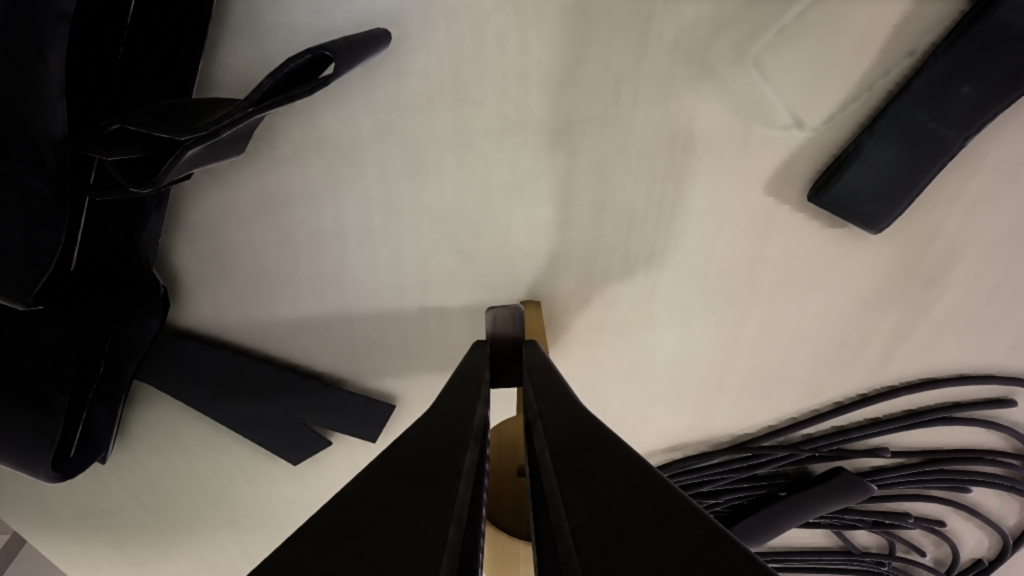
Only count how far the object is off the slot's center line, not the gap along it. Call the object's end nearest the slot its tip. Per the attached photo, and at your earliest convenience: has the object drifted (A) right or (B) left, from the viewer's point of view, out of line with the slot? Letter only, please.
B

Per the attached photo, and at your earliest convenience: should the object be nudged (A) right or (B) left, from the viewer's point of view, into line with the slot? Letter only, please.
A

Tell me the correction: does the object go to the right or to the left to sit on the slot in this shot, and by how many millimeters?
To the right, 7.9 millimeters

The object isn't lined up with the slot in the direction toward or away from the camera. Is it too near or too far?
Too far

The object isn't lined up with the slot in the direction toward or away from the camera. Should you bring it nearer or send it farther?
Nearer

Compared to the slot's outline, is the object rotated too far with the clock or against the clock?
against

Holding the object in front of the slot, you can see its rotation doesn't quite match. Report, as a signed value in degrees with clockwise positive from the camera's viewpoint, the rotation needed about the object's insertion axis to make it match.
+2.4 degrees

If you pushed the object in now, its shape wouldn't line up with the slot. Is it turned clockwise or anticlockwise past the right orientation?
It's turned anticlockwise past it.

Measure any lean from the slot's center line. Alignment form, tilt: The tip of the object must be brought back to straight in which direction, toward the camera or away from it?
The tip must be brought back 16.5° away from the camera.

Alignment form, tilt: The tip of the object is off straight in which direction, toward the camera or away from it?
The tip is off straight by 16.5° toward the camera.
